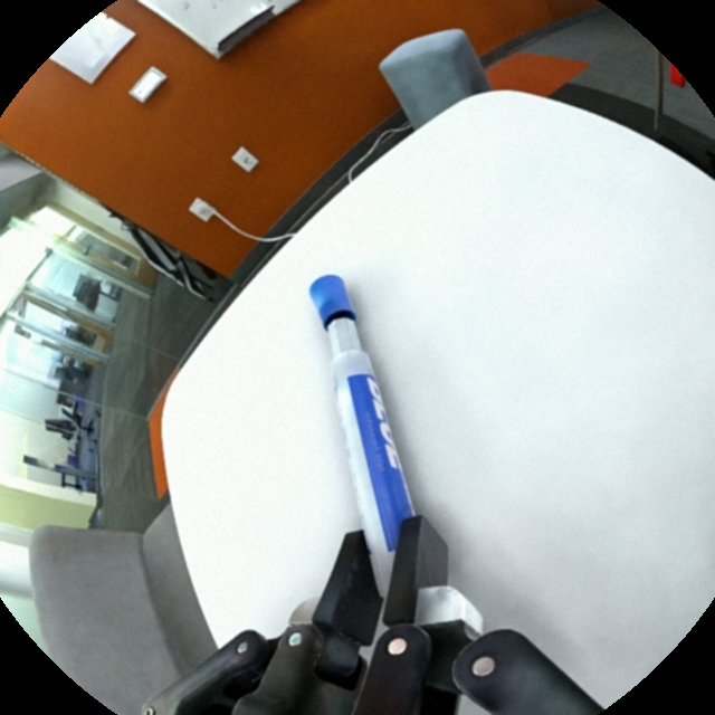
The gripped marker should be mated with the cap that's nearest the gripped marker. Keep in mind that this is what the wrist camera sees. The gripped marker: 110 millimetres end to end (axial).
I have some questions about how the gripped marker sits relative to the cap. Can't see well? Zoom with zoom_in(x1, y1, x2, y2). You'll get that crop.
zoom_in(270, 280, 390, 400)
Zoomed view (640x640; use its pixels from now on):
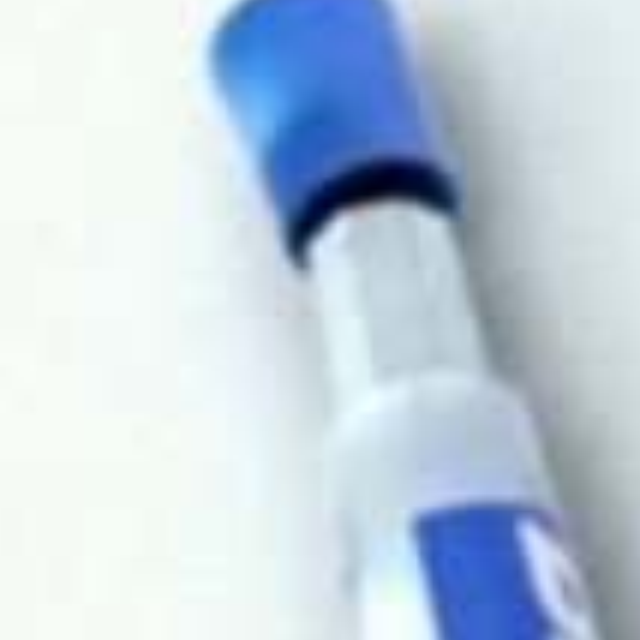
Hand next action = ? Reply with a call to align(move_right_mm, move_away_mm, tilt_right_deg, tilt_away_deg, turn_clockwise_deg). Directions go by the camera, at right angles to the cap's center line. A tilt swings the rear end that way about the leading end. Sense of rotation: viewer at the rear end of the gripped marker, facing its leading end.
align(0.2, -1.5, 6, 1, 0)
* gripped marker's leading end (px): (380, 251)
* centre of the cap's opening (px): (371, 221)
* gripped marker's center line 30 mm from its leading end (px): (452, 554)
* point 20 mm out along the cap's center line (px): (443, 404)
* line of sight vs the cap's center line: 50.1°
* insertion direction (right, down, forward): [-0.31, -0.79, 0.53]
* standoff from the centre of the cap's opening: 2.1 mm
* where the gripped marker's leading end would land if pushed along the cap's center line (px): (373, 233)
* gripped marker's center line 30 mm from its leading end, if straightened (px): (493, 542)
